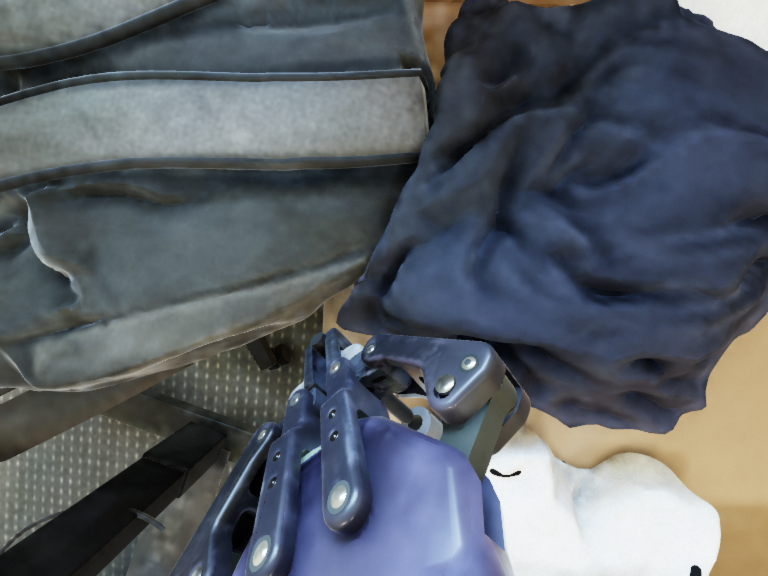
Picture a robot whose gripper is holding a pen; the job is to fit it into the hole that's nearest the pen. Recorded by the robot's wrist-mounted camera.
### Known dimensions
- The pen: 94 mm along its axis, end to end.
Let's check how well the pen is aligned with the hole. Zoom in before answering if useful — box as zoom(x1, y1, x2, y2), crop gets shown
zoom(340, 360, 440, 460)
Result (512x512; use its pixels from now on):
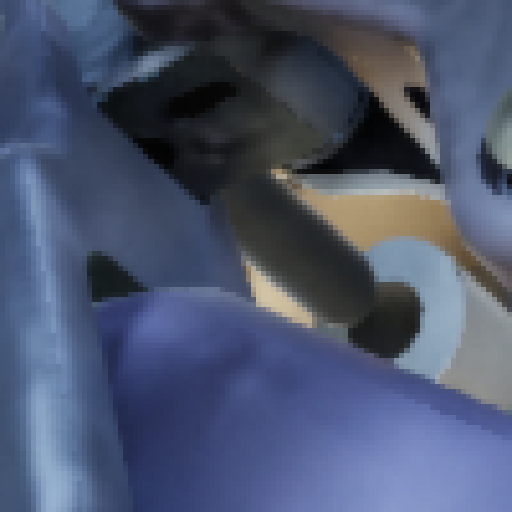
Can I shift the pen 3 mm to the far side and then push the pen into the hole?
Not yet. That move goes the wrong way. Shift the pen 3 mm to the near side. Then push it straight in.
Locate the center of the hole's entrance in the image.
(385, 321)
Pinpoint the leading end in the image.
(350, 295)
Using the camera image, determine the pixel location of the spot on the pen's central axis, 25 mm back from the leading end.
(246, 205)
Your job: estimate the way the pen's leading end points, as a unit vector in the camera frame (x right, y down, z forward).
[0.58, 0.67, 0.47]
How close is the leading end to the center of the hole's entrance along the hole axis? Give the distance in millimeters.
5 mm
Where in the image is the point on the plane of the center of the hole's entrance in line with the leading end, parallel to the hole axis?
(372, 314)
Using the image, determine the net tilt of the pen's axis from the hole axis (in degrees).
1 degree
